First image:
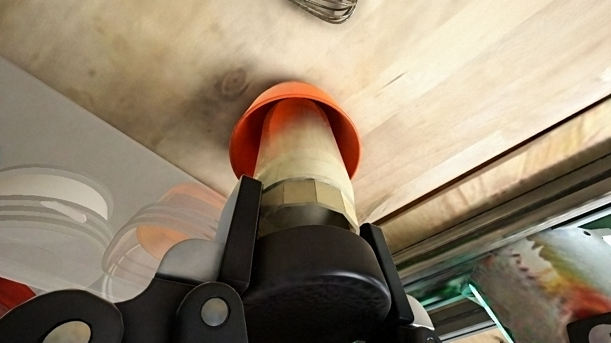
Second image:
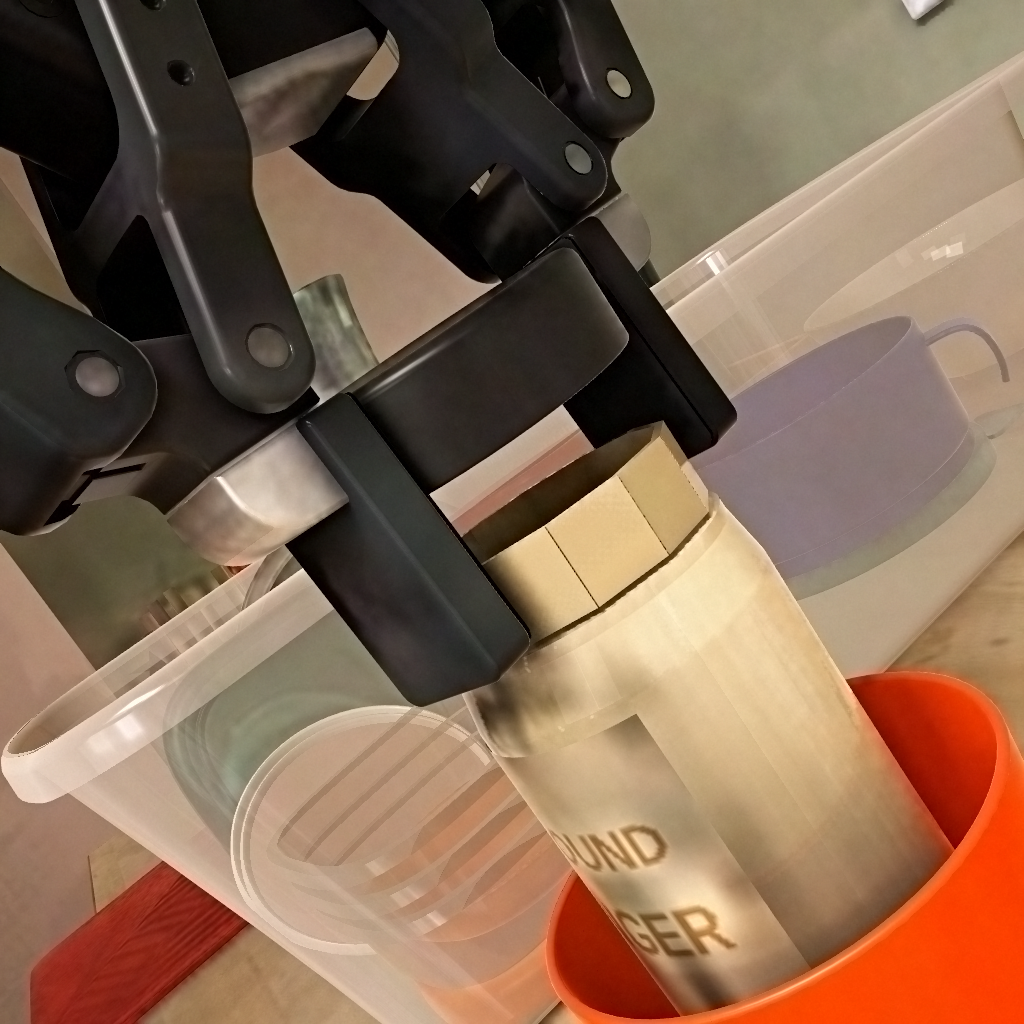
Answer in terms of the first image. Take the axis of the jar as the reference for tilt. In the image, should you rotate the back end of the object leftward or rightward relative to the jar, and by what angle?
Leftward, 3°
